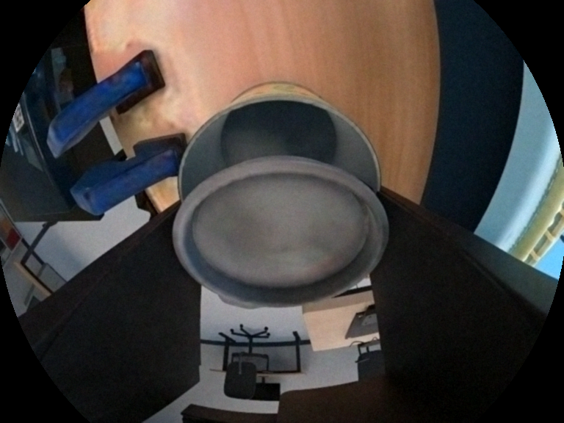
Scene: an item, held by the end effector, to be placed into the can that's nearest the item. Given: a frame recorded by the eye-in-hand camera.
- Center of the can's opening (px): [279, 206]
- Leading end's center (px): [280, 240]
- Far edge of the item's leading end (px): [282, 285]
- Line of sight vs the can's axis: 39 degrees
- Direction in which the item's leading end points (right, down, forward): [-0.03, -0.63, 0.78]
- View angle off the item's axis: 48 degrees
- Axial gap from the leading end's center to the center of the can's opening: 3.2 mm
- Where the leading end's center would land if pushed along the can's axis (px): [280, 233]
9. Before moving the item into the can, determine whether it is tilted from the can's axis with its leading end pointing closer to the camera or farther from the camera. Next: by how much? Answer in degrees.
1 degree farther
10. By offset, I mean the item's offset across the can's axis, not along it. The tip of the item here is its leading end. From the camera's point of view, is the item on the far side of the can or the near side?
The far side
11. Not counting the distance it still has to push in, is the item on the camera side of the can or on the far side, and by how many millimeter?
On the far side, 11.9 mm.
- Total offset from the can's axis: 11.9 mm
